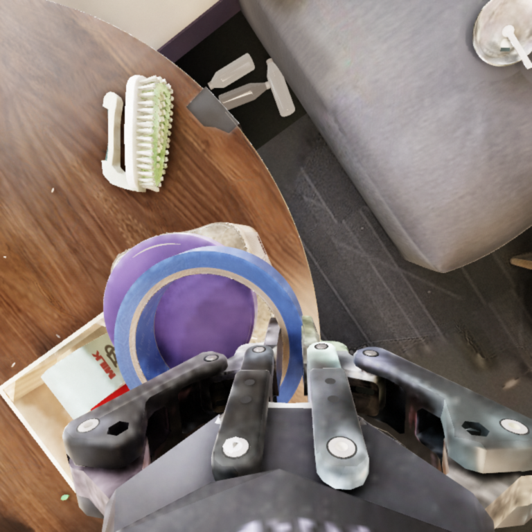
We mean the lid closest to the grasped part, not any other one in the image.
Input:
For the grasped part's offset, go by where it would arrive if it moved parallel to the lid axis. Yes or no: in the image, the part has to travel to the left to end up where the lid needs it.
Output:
Yes

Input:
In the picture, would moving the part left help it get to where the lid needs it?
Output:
Yes

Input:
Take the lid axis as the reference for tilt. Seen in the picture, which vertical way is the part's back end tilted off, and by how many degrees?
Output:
Down, 4°

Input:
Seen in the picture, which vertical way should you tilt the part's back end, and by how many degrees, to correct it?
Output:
Up, 4°

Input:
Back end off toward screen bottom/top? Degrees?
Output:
Toward screen bottom, 4°

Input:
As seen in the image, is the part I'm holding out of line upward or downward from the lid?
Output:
downward
